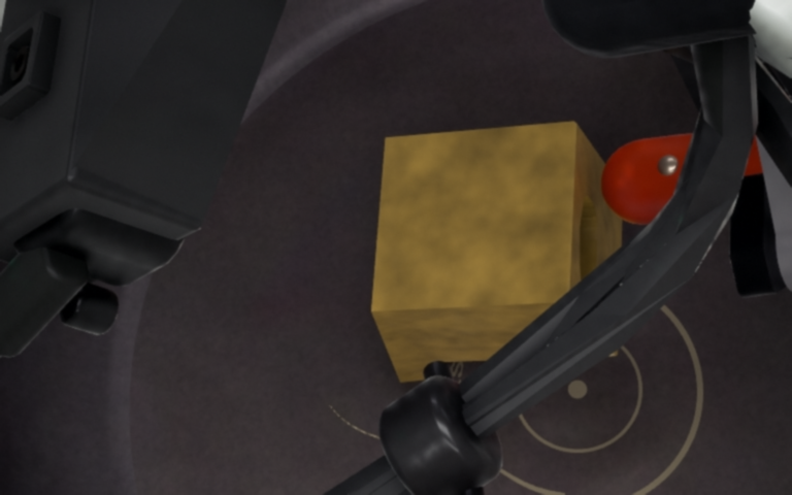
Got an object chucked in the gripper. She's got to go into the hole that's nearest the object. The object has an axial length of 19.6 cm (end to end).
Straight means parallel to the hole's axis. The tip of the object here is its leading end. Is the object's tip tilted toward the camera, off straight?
No.
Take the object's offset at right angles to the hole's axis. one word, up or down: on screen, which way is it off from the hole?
up
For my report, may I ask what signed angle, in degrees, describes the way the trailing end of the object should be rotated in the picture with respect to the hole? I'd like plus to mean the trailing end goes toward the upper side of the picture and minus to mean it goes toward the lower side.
-3°
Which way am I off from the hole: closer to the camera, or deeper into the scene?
Deeper into the scene.
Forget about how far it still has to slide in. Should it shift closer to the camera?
Yes
